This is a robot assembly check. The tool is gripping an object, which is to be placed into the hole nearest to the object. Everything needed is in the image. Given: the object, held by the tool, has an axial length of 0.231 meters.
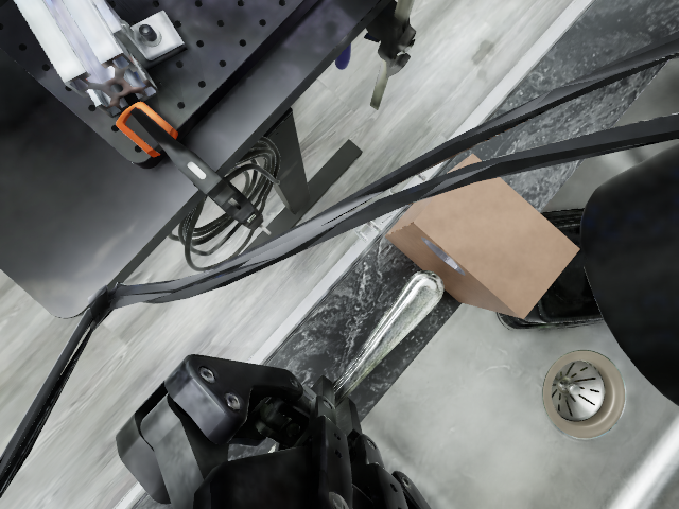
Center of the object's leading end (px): (437,275)
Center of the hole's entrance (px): (443,256)
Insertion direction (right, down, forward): [0.66, -0.75, 0.07]
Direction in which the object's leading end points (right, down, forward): [0.66, -0.75, 0.04]
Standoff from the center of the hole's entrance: 0.86 cm
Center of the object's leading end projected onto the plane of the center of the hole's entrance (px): (446,264)
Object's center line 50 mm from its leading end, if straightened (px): (383,339)
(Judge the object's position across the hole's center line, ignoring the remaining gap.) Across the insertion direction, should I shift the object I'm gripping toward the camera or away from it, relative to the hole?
I should shift it toward the camera.
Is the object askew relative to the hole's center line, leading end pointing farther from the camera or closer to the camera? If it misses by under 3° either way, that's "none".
none
